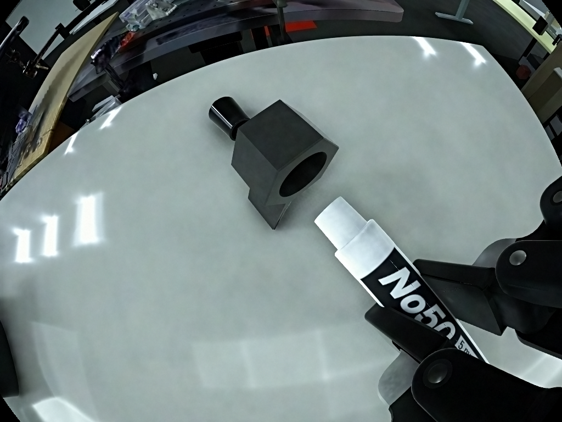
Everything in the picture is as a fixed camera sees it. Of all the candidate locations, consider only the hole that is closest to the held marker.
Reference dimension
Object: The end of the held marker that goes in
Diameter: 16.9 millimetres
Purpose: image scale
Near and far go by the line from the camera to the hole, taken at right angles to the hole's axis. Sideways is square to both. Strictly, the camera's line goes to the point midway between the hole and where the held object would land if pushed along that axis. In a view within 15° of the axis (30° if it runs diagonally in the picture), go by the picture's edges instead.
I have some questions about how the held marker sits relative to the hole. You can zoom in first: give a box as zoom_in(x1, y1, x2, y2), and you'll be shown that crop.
zoom_in(200, 90, 480, 370)
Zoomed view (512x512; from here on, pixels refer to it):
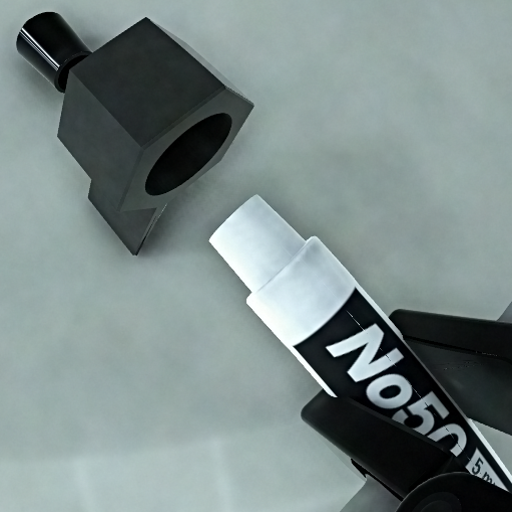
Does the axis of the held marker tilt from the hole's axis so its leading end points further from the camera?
No
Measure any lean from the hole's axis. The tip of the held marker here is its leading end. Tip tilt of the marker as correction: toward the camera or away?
As correction, the tip should be tilted 3° away from the camera.
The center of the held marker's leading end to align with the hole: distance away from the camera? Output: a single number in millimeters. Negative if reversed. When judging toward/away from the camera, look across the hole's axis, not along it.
2.1
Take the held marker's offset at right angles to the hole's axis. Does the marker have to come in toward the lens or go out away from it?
out
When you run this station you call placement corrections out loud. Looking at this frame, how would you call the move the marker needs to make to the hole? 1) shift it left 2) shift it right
2
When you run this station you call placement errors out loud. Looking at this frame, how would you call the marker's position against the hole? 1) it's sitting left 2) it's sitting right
1
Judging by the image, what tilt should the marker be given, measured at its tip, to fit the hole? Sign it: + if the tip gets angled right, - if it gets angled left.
2°
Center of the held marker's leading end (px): [233, 218]
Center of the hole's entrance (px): [190, 156]
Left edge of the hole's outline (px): [148, 194]
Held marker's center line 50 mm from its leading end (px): [407, 414]
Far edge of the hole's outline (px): [201, 168]
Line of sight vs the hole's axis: 70°
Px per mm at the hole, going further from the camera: 1.7
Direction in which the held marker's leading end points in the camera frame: [-0.65, -0.72, 0.24]
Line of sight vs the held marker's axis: 84°
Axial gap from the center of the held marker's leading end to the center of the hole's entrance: 14.9 mm
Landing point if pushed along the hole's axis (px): [180, 159]
